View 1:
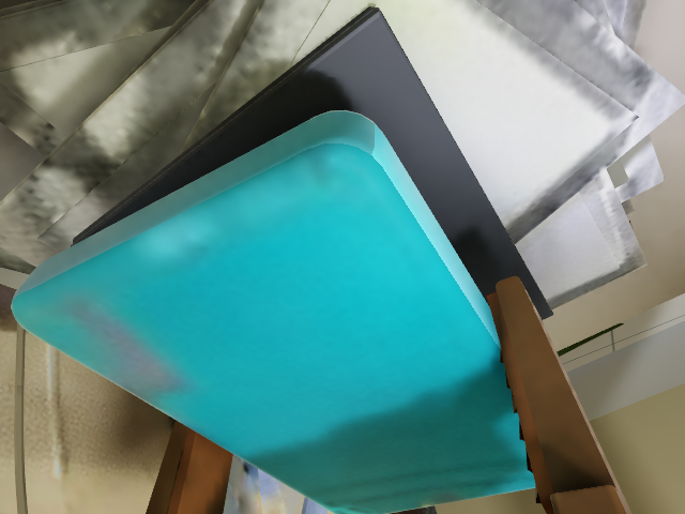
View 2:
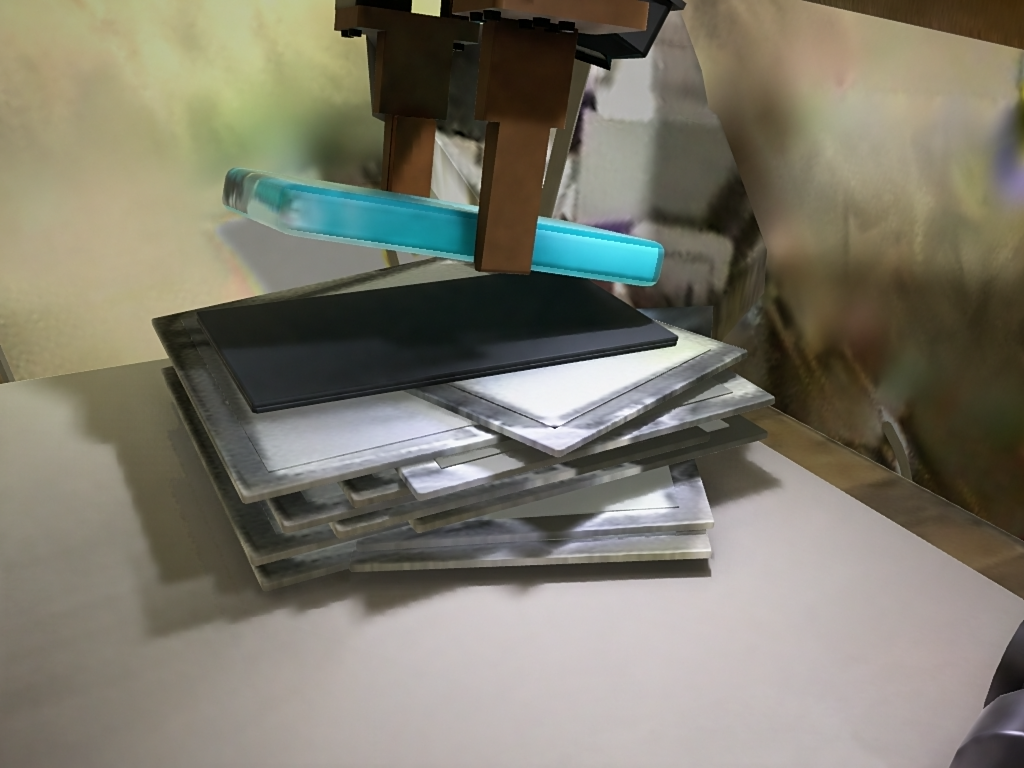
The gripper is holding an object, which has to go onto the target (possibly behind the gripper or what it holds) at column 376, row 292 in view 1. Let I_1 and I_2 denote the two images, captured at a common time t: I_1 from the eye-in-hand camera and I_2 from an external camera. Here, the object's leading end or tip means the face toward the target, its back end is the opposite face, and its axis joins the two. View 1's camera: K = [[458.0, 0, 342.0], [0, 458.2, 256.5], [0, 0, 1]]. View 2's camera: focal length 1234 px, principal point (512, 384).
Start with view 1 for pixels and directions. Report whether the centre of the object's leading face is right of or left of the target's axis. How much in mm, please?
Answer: 11.3 mm left
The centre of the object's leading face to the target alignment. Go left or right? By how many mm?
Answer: 11.3 mm right
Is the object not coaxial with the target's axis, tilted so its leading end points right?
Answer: Yes
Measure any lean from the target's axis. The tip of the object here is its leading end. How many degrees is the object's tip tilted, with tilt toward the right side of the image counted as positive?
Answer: 14°
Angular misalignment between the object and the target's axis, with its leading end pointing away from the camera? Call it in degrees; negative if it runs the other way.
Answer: 10
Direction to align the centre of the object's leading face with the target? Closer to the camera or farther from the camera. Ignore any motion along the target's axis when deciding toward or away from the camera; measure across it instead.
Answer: Farther
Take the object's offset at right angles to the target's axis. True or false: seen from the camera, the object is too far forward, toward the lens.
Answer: True
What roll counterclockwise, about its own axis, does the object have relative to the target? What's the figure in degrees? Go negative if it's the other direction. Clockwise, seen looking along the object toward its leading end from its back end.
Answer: -1
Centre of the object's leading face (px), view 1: (346, 364)
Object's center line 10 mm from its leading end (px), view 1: (343, 406)
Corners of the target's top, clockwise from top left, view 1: (63, 252), (381, 5), (556, 315), (374, 400)
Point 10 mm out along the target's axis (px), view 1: (387, 326)
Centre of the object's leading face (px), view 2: (441, 248)
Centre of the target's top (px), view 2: (432, 323)
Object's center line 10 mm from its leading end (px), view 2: (447, 211)
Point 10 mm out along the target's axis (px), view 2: (432, 287)
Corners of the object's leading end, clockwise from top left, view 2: (218, 207), (559, 258), (673, 291), (278, 235)
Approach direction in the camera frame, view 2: [-0.01, 0.92, 0.39]
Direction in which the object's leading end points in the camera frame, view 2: [-0.17, 0.97, 0.16]
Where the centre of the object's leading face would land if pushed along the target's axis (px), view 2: (441, 308)
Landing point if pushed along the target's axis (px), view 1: (330, 300)
